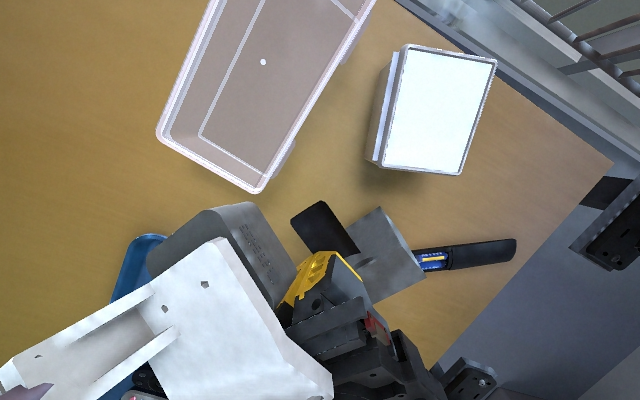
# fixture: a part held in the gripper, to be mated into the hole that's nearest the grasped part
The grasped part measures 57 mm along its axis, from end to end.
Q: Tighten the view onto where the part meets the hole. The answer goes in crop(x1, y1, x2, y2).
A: crop(270, 170, 410, 310)
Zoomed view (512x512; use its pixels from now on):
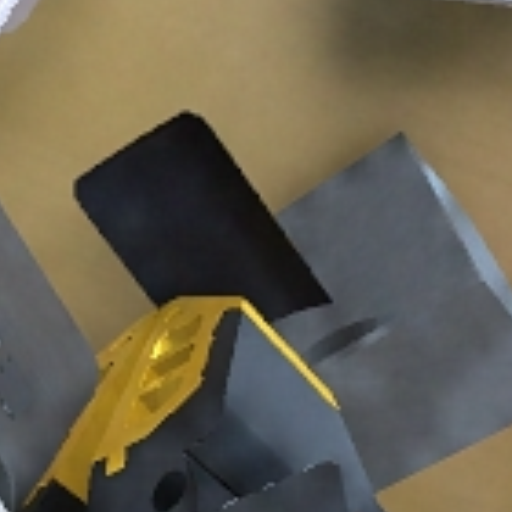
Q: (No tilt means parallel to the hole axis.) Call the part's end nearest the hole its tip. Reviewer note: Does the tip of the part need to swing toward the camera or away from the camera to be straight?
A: The tip needs to swing 5° away from the camera.
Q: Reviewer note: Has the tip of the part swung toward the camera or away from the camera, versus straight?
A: The tip has swung 5° toward the camera.
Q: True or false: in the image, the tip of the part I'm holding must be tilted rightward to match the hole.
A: True
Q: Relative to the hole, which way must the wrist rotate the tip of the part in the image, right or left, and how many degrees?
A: Right, 6 degrees
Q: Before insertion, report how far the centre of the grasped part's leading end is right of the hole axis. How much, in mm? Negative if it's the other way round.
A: -8.6
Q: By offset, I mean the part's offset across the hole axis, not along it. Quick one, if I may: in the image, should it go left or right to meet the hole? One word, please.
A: right
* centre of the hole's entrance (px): (329, 345)
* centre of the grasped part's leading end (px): (266, 330)
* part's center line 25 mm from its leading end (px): (208, 251)
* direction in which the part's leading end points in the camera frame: [0.57, 0.80, 0.18]
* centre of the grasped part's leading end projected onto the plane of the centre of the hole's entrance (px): (303, 369)
